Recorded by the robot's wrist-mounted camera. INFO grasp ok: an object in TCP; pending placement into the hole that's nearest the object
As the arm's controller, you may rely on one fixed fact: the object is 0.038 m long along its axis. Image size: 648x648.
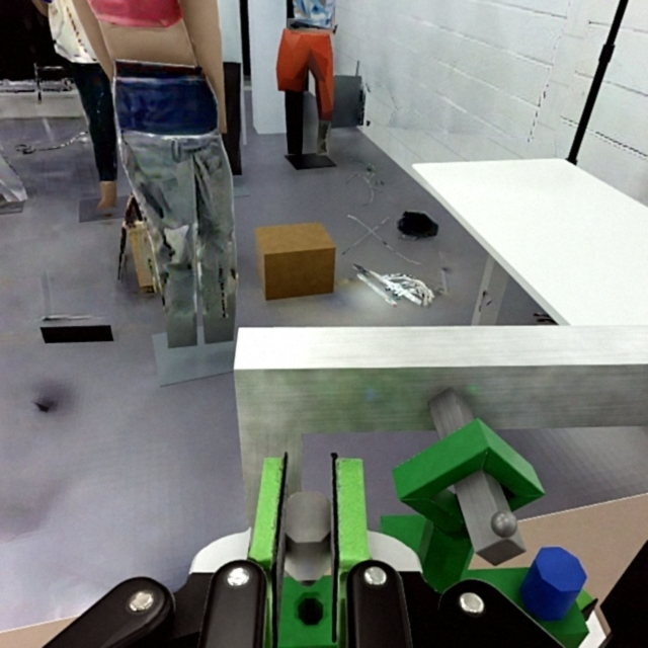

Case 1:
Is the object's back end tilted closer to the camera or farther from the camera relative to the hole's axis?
closer
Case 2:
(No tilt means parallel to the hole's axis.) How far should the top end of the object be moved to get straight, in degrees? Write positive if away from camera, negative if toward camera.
+2°
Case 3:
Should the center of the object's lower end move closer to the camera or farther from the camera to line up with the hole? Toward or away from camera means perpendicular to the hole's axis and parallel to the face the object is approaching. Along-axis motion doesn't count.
farther
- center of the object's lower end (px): (306, 581)
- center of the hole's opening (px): (311, 609)
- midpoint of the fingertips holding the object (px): (307, 492)
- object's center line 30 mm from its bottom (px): (307, 531)
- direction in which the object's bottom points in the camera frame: [-0.02, 0.79, 0.61]
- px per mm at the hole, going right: 2.9
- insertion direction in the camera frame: [-0.03, 0.81, 0.59]
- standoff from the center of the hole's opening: 21.5 mm
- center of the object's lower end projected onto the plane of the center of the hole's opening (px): (305, 613)
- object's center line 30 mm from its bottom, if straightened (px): (308, 528)
